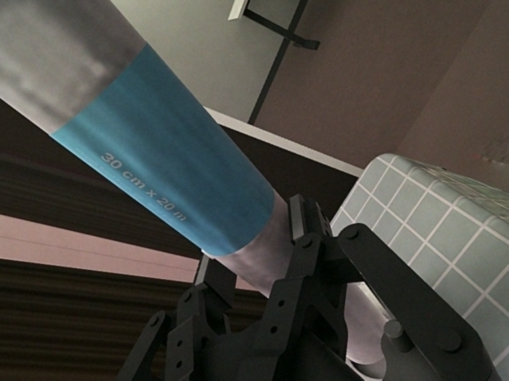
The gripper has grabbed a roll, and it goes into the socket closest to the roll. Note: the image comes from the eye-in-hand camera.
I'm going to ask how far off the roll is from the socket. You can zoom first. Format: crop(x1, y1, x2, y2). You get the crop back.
crop(260, 201, 440, 381)
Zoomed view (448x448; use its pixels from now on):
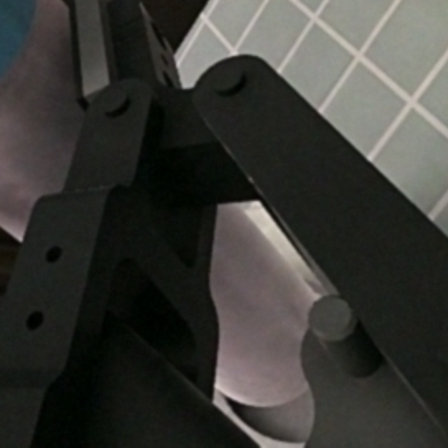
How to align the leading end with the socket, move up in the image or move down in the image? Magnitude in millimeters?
down, 4.1 mm
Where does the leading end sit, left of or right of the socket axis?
left
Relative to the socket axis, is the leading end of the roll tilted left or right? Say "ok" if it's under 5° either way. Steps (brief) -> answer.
Leading end at (259, 332)
50 mm back along its center line: (200, 277)
If it were straight, that would be at (221, 276)
The difference has a component of 20.8 px left
At about 3.38 px/mm, that's 20.8 / 3.38 = 6.2 mm
Its back end leans asin(6.2 / 50) = 7° that way, so its leading end points right
=> right
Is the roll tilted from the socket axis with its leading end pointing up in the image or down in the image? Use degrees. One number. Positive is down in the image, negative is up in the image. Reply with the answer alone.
+1
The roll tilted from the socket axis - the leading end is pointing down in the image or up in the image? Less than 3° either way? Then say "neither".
neither
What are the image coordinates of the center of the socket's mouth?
(285, 358)
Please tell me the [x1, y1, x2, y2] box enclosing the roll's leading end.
[195, 265, 330, 407]
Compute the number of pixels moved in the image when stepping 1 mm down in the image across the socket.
3.2
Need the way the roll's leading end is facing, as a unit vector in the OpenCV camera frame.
[0.56, 0.60, 0.58]
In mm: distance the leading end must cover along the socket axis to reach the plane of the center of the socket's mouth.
16.3 mm
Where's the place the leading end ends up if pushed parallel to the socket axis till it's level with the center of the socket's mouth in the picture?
(269, 348)
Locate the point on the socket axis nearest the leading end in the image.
(275, 343)
